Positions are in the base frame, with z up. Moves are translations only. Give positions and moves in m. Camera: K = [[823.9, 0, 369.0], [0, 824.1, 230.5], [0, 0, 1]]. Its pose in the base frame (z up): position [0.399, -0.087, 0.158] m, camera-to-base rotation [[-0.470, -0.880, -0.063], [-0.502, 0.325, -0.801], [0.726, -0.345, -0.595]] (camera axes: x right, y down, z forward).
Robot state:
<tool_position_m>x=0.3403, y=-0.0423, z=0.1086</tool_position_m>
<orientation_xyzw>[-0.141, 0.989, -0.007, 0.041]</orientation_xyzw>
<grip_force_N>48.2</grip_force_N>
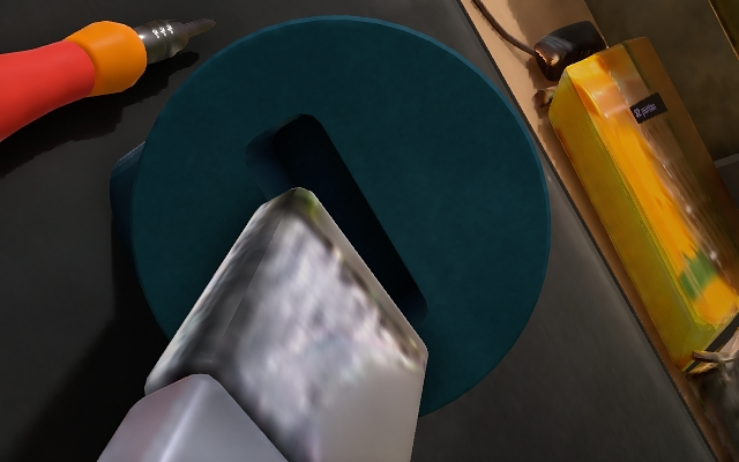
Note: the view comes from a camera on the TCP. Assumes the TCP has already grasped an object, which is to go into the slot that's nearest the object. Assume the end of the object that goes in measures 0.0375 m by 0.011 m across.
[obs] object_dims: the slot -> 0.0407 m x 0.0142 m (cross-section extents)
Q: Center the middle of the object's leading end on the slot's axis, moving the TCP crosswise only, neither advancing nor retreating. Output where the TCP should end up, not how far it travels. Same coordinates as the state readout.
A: x=0.3472, y=-0.0424, z=0.1099
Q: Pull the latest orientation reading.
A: [-0.141, 0.989, -0.007, 0.041]
